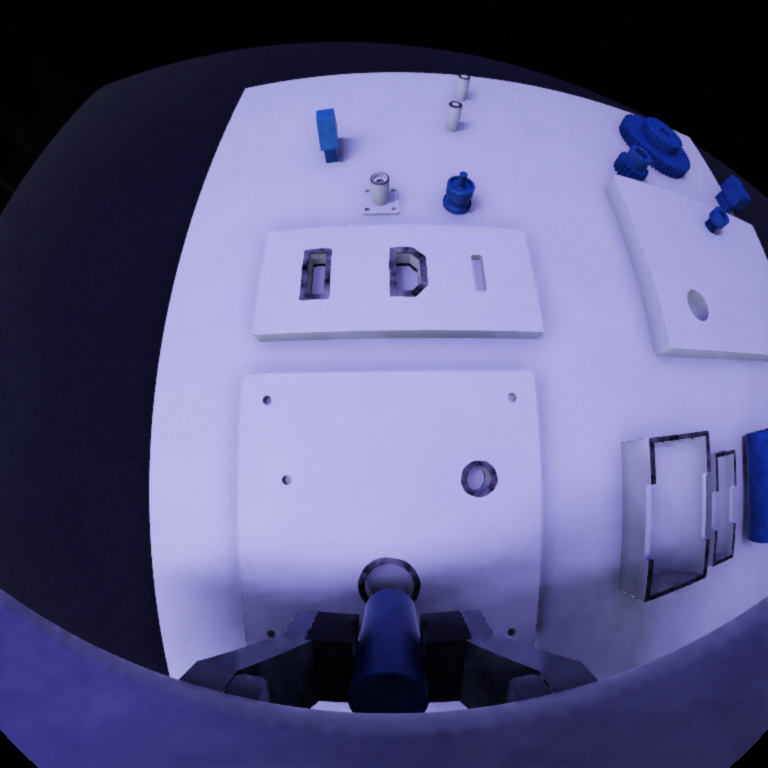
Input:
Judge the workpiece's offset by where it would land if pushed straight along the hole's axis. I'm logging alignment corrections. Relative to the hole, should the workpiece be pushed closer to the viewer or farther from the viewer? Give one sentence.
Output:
It should be pushed closer to the viewer.

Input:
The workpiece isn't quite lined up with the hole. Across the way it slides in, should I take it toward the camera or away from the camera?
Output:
toward
